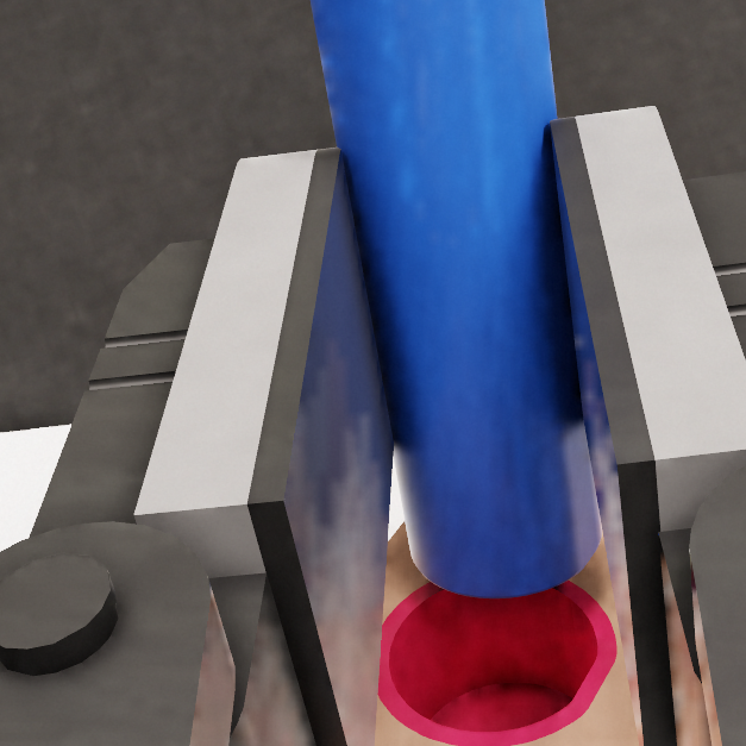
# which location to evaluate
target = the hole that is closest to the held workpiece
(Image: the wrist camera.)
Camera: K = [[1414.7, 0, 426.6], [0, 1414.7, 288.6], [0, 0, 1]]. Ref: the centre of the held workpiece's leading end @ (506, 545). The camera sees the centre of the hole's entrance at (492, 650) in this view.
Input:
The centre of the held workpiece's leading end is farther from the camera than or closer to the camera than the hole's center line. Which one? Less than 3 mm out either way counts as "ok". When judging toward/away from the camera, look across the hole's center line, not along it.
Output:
farther

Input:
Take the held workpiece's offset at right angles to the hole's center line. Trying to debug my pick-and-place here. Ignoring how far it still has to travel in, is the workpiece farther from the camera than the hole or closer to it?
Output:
Farther

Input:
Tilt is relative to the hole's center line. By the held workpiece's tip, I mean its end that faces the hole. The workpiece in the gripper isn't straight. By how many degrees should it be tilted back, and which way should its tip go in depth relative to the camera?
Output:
6°, tip away from the camera

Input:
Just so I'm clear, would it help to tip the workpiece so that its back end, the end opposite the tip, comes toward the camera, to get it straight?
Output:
Yes
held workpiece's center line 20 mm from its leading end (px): (471, 306)
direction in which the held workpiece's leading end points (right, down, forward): [0.14, 0.89, 0.43]
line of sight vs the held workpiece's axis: 54 degrees
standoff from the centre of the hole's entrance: 4.0 mm
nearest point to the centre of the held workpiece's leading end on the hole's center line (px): (485, 610)
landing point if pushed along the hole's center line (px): (512, 584)
